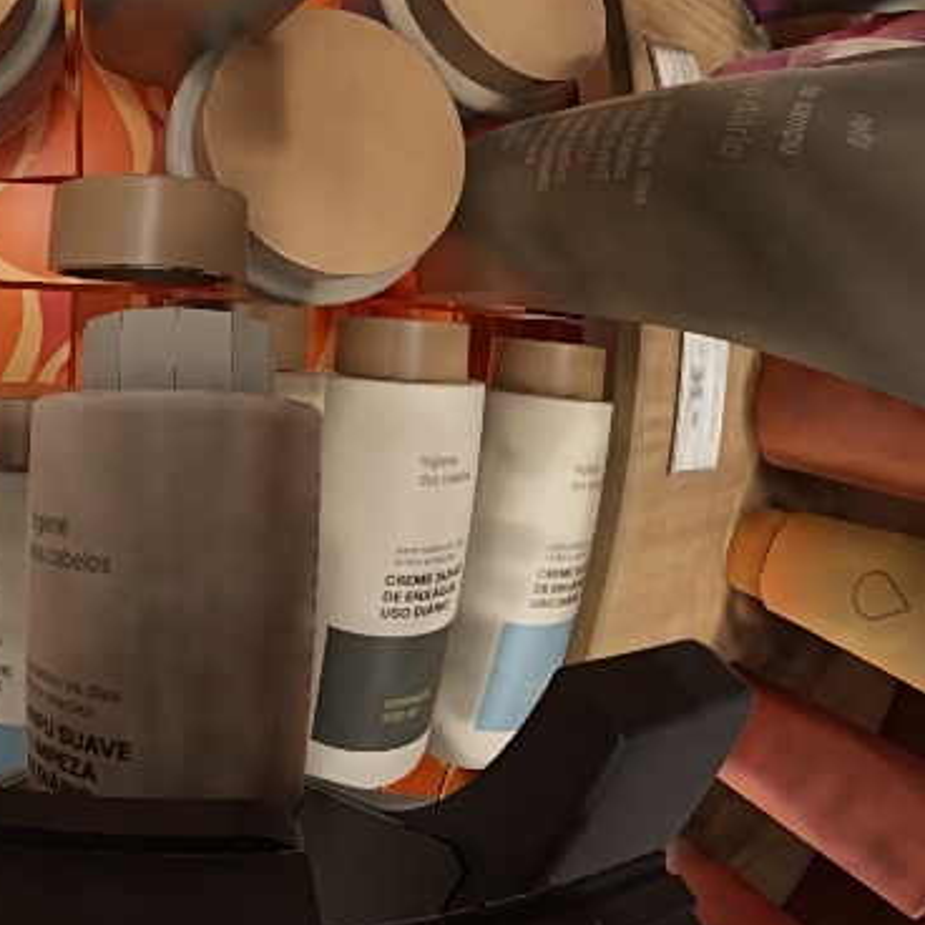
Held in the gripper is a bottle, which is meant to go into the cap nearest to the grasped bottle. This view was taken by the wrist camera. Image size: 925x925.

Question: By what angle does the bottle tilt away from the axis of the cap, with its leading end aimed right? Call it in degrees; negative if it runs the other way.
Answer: -1
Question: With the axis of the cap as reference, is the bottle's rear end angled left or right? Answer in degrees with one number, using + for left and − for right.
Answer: -1
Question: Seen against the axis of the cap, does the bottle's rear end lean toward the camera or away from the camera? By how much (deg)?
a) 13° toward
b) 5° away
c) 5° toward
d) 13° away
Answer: a
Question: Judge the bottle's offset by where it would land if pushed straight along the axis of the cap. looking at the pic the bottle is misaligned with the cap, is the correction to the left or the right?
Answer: to the left
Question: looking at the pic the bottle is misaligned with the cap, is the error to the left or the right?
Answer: to the right
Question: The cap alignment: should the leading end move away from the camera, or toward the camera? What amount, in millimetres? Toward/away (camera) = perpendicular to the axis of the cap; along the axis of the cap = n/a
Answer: Unclear from this view: probably between 9.0 mm toward and 20.0 mm away. I'd look again from closer, or from another side.
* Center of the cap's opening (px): (146, 277)
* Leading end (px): (178, 332)
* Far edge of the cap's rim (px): (148, 283)
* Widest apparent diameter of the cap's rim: 179 px
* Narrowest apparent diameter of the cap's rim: 14 px
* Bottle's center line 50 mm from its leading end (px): (171, 577)
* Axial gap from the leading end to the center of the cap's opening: 12.2 mm
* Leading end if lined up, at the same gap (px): (144, 330)
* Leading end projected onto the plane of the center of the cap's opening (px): (181, 273)
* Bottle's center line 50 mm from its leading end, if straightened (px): (167, 563)
